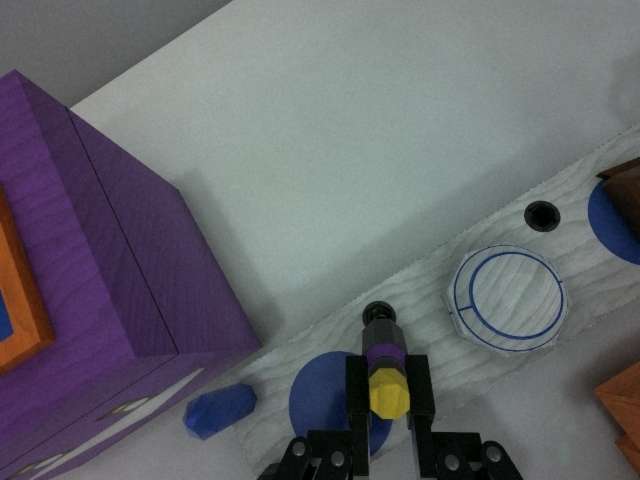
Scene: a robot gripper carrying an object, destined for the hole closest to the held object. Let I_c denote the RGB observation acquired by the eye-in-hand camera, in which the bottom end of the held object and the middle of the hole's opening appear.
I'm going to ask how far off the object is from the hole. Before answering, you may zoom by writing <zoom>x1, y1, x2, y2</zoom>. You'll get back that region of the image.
<zoom>340, 260, 440, 360</zoom>
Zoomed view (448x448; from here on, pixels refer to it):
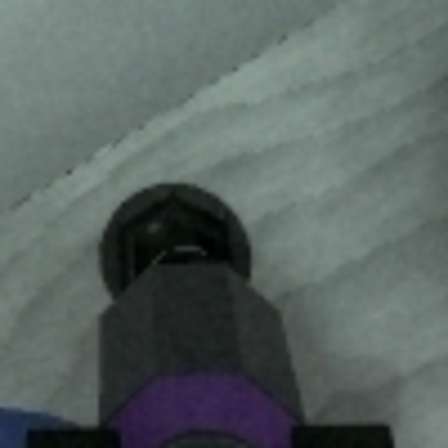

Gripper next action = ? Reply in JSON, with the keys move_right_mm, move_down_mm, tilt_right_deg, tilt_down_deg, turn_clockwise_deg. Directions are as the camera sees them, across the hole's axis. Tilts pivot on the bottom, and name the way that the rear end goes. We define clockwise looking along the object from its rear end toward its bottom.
{"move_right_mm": -0.6, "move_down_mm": -2.2, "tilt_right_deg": -1, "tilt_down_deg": -25, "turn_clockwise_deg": 0}

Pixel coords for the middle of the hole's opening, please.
[175, 258]

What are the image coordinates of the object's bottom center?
[183, 277]

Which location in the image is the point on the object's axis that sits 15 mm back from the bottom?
[191, 353]

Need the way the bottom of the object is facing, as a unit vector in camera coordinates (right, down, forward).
[0.12, -0.18, 0.98]

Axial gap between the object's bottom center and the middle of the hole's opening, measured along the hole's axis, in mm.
Unclear when looking along the axis: roughly 0 to 16 mm. A side view would help.

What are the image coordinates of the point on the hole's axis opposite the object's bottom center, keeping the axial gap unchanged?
[174, 252]

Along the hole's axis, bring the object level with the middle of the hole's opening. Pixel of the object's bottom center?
[183, 281]
